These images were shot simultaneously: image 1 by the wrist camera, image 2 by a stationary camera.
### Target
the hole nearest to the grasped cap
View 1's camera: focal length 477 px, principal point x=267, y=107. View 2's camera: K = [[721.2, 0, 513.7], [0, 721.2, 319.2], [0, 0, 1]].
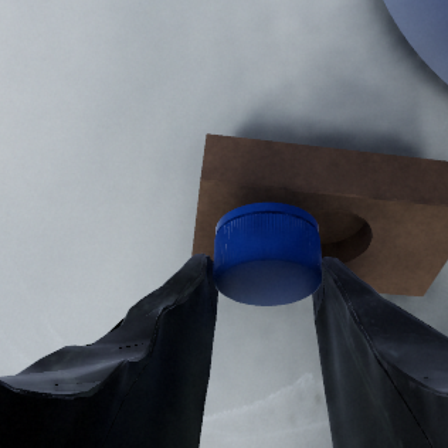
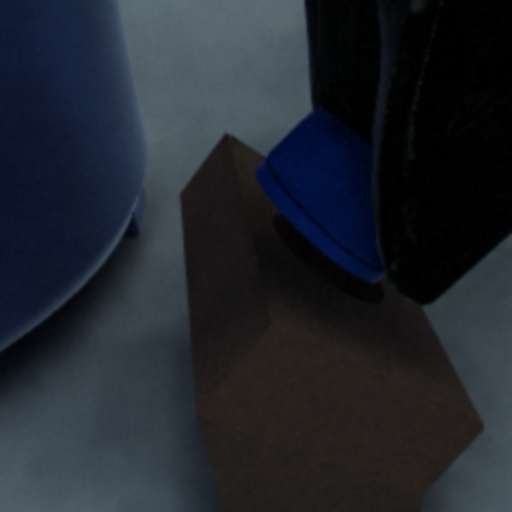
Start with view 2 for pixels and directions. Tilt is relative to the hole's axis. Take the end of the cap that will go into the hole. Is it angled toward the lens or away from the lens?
Toward the lens
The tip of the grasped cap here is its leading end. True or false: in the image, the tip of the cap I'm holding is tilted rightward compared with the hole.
False
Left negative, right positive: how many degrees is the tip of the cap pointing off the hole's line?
-6°
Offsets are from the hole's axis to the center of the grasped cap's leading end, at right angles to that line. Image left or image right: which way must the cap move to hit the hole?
Image right
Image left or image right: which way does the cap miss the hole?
Image left
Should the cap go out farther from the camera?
Yes
